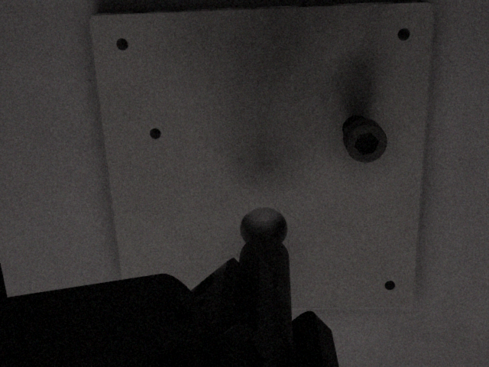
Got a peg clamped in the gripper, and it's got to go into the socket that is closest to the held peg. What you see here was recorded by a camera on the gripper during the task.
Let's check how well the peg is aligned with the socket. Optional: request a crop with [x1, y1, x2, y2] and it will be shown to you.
[190, 170, 320, 300]
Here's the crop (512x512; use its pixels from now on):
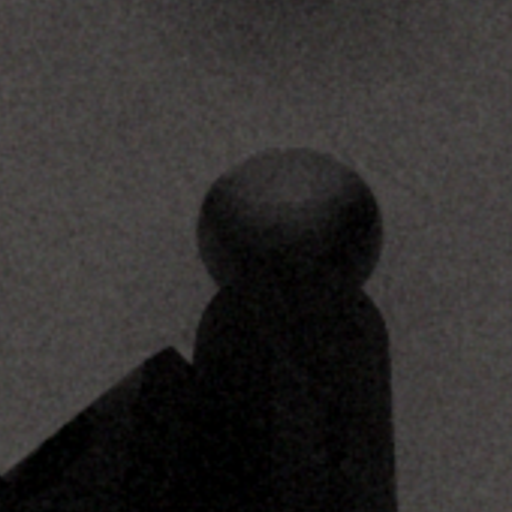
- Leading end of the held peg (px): [292, 347]
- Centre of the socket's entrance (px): [289, 233]
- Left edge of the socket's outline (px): [196, 232]
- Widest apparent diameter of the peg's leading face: 195 px
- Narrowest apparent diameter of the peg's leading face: 172 px
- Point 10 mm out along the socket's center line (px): [289, 281]
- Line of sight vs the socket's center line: 24°
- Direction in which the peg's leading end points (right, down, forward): [0.05, -0.35, 0.93]
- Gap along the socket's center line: 25.6 mm
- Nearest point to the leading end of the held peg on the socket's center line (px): [288, 365]
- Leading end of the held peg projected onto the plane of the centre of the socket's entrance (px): [293, 217]
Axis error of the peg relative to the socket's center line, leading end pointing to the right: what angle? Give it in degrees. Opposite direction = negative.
1
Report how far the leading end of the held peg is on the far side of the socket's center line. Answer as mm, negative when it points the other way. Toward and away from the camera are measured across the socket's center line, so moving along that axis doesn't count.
-1.6
